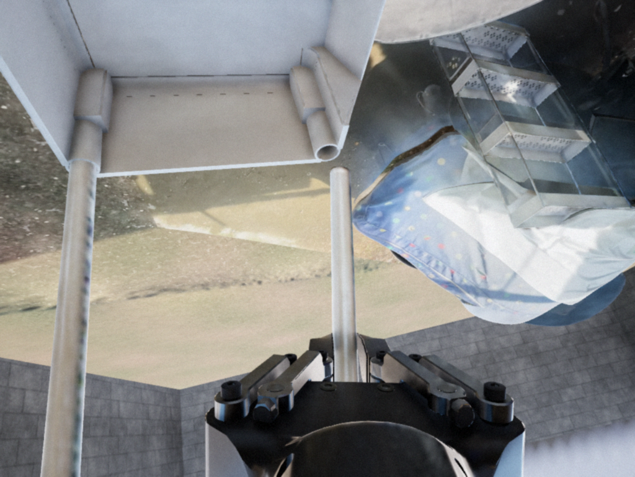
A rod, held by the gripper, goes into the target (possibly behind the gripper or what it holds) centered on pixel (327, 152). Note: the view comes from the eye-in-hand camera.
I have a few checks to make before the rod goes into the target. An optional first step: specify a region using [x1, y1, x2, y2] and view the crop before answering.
[290, 110, 420, 240]
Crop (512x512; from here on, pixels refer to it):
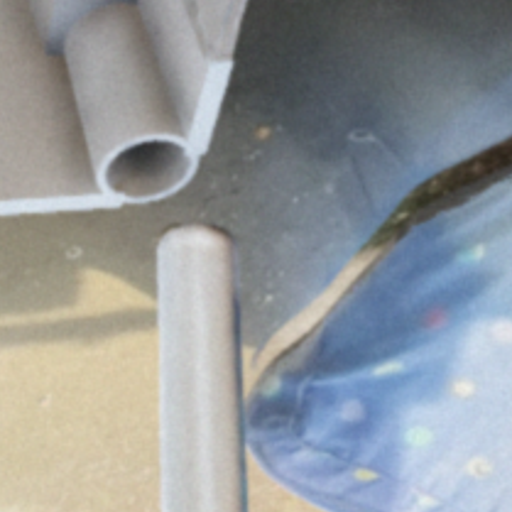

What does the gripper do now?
Tilt the rod's back end 12° right, pivoting on its leading end. Move the rod 4.8 mm left and 13.1 mm to the near side. Then push it straight in.
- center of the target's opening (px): (148, 169)
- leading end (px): (197, 246)
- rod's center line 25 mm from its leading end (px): (201, 367)
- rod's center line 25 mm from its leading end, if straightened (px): (230, 363)
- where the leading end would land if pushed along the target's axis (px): (186, 205)
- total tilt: 12°
